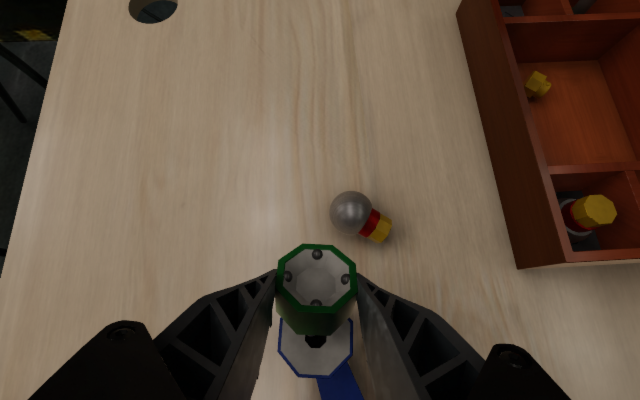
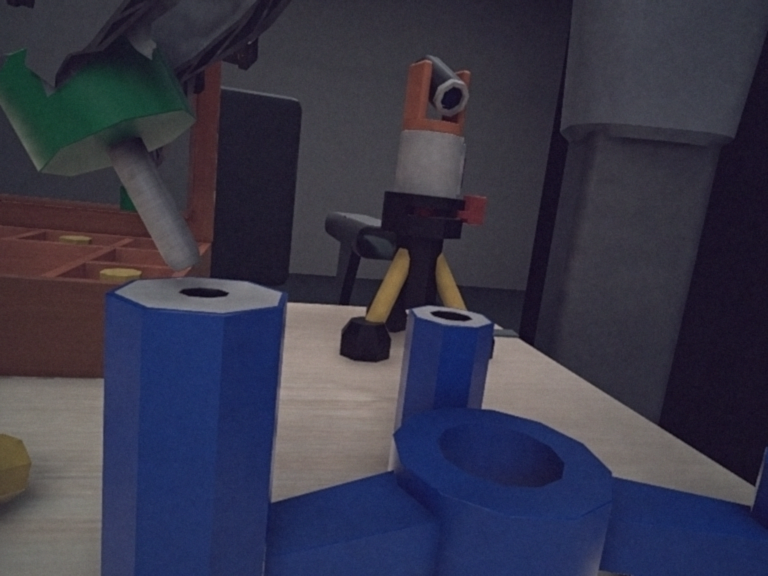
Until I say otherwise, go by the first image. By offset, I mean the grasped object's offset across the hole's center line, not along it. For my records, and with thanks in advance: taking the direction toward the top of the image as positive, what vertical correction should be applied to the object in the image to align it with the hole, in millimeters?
-3 mm
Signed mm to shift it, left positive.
-2 mm
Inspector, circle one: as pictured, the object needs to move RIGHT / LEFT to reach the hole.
Right
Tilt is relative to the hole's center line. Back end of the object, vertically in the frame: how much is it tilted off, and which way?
30°, up
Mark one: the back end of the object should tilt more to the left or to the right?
left
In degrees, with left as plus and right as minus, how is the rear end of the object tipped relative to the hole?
-3°
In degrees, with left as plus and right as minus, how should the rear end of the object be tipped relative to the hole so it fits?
+3°
